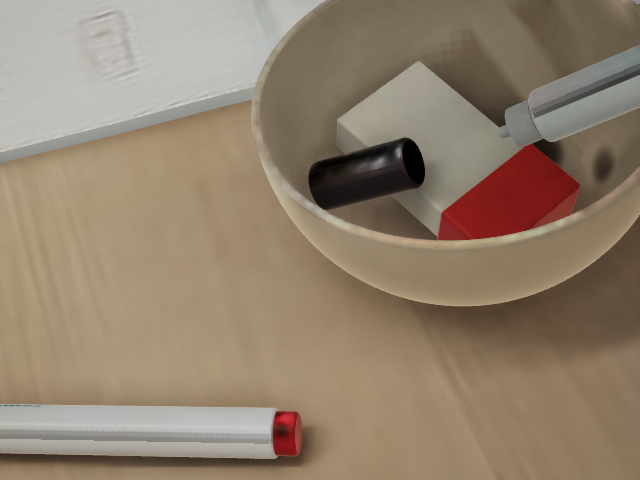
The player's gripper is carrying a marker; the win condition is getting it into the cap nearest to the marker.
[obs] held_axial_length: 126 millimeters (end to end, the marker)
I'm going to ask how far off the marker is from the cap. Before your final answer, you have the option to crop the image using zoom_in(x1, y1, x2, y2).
zoom_in(310, 0, 640, 330)
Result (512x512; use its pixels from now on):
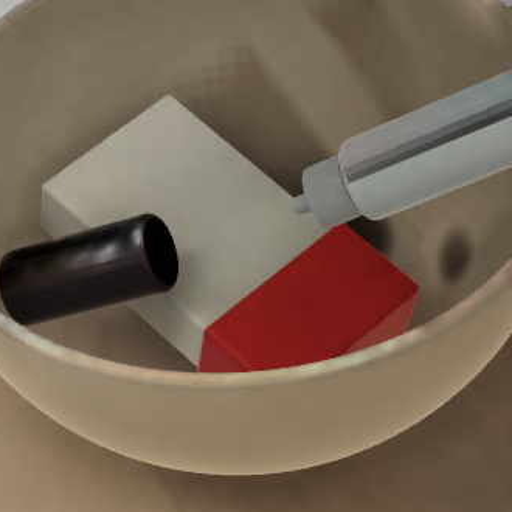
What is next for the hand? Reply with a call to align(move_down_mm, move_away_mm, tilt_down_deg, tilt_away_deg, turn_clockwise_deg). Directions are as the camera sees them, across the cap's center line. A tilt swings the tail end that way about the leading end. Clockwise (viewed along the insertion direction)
align(1.4, -4.5, 7, 2, 0)
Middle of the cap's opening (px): x=161, y=251
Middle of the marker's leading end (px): x=292, y=208
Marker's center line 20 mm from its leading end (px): x=393, y=166
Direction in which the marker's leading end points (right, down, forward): [-0.79, 0.32, 0.52]
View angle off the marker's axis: 68 degrees
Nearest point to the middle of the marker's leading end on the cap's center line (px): x=286, y=218
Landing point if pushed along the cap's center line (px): x=169, y=241
